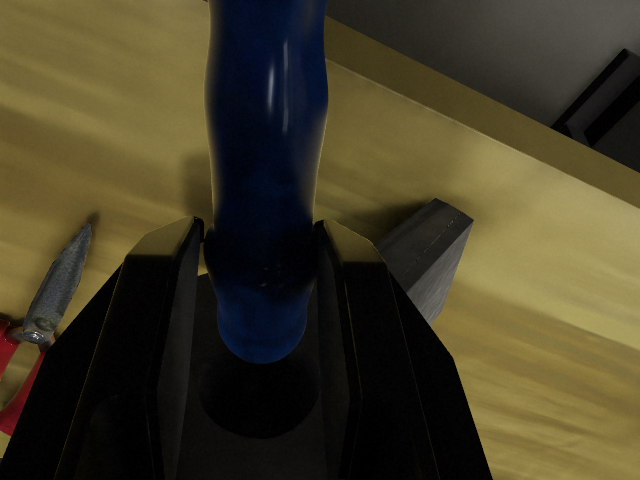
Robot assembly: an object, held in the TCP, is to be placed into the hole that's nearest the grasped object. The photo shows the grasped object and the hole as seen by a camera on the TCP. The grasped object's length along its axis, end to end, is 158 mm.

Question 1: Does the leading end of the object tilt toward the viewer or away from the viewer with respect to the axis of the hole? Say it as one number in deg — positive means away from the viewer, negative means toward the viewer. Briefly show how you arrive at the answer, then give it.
If it were straight, the object would be seen about 36° from end-on
It's seen about 36° from end-on
Its back end leans 36 - 36 = 0°
Answer: 0
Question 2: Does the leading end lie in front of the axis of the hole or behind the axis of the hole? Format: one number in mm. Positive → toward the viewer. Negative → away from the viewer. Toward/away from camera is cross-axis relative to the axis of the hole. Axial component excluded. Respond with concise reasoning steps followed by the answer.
Leading end at [261, 337], hole at [259, 381]
Gap along the axis ≈ 12.6 mm
Pushed straight in, it lands at [261, 369]
Its miss has a component of 12.7 px away from the viewer
Scale that way ≈ 3.77 px/mm
Offset = 12.7 / 3.77 = 3.4 mm
Answer: -3.4
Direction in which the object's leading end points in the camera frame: [-0.08, 0.71, 0.70]
